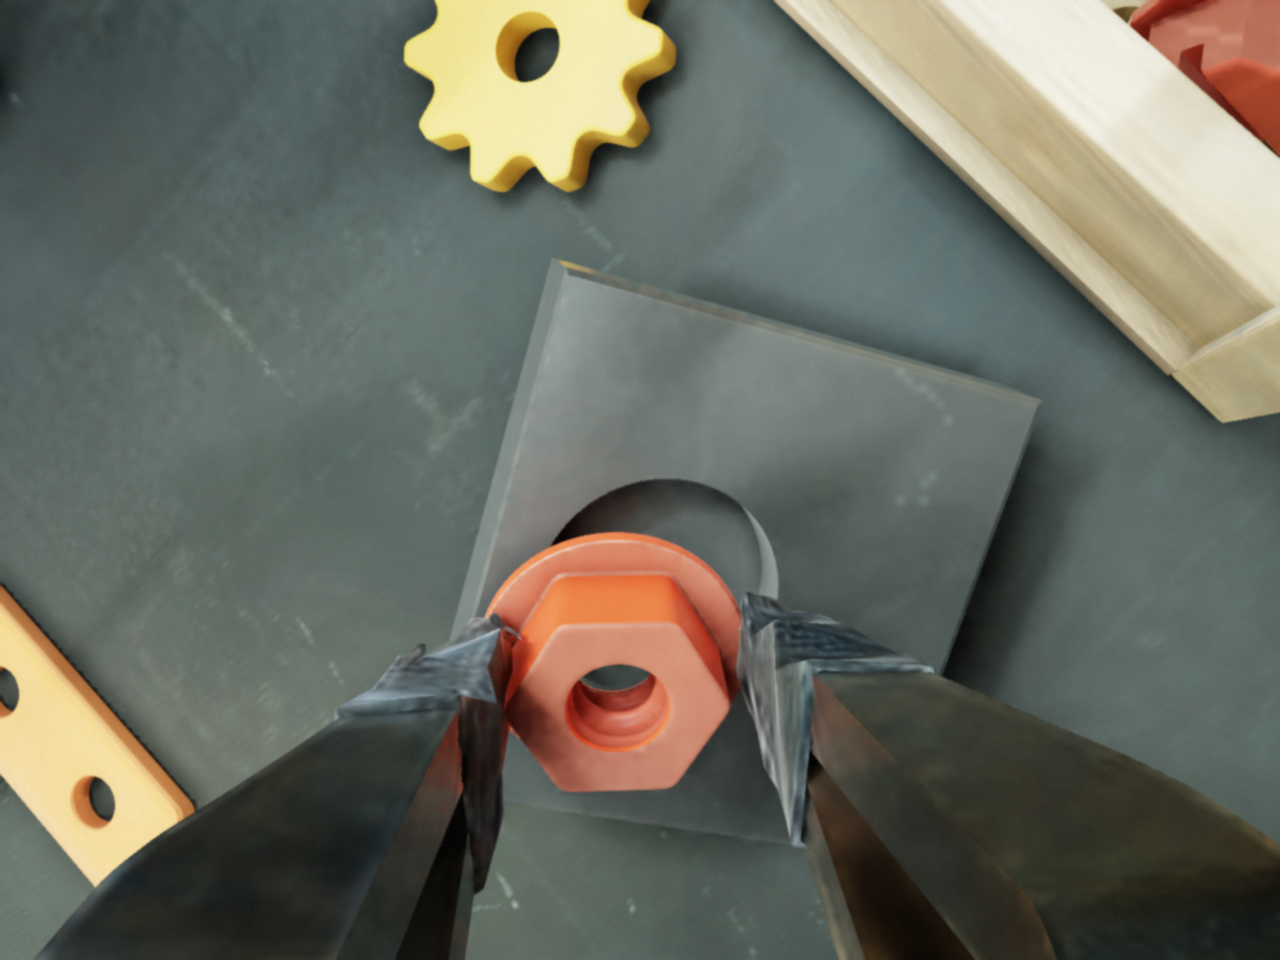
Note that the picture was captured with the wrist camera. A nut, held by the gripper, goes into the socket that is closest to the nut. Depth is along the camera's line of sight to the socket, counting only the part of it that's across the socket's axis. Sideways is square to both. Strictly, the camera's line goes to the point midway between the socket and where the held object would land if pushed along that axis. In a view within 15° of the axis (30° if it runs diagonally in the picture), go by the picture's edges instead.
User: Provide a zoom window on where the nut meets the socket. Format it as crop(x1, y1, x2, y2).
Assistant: crop(240, 200, 970, 930)
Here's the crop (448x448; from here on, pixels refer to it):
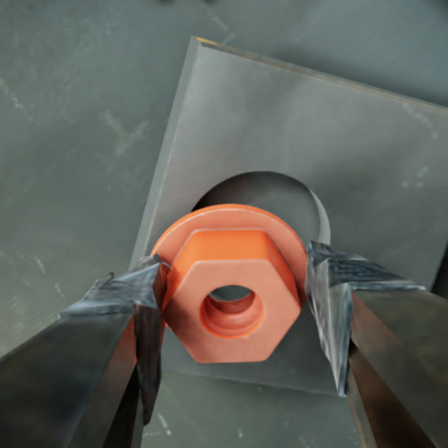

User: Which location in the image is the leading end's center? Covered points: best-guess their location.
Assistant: x=228, y=275

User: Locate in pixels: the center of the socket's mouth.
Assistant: x=257, y=244

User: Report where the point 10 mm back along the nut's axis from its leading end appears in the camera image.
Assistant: x=231, y=302

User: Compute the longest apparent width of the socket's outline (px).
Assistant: 154

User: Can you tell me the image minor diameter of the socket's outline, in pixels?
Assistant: 139

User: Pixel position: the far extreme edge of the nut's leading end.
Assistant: x=262, y=334

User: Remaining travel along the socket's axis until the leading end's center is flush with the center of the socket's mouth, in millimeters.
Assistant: 22.3 mm

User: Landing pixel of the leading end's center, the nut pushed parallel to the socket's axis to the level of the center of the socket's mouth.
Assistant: x=211, y=237

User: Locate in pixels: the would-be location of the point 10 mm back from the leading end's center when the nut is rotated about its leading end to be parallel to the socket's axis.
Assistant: x=238, y=295

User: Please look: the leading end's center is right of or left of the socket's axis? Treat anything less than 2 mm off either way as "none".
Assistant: left

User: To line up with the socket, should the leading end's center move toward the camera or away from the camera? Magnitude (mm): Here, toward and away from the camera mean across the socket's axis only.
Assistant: 7.5 mm away

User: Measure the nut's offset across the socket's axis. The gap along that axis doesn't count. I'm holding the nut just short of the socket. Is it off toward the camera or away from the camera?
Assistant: It's off toward the camera.

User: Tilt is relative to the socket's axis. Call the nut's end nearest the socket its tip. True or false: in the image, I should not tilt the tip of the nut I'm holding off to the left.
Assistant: False

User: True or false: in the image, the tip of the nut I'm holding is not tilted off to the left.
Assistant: True

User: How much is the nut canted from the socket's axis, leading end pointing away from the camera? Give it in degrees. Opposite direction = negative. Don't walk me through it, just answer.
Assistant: -4
